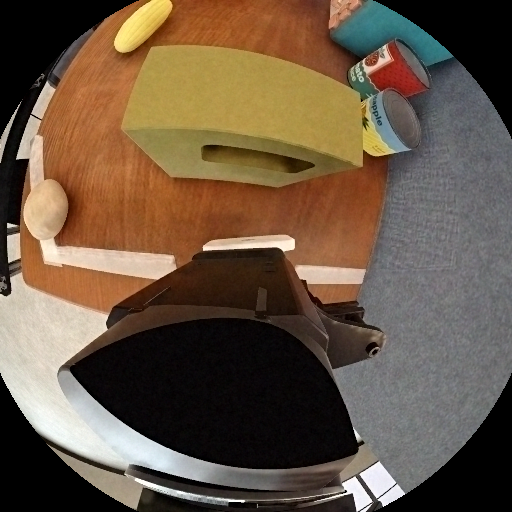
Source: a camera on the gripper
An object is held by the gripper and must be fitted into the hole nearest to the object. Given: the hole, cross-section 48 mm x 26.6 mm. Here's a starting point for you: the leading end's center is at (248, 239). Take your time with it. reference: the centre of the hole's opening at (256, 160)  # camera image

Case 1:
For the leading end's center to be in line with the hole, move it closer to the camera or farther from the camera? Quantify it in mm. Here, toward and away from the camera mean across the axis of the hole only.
20.3 mm closer
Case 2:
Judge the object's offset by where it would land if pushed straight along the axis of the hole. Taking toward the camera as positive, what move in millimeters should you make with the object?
20.3 mm
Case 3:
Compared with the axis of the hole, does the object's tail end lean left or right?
Right
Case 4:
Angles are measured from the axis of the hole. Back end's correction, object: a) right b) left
b
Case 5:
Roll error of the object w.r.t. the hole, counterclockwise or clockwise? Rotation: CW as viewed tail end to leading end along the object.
Counterclockwise
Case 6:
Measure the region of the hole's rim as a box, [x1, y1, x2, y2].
[200, 143, 320, 174]
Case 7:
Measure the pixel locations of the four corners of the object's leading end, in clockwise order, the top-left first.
(200, 247), (210, 240), (286, 234), (296, 239)
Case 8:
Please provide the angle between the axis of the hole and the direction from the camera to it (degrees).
74
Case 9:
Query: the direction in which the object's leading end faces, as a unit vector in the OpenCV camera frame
[-0.07, -0.97, -0.22]
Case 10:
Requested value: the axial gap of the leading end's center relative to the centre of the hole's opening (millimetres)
38.1
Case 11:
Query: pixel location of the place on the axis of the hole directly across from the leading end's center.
(247, 245)
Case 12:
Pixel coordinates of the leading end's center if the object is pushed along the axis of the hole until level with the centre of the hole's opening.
(255, 170)
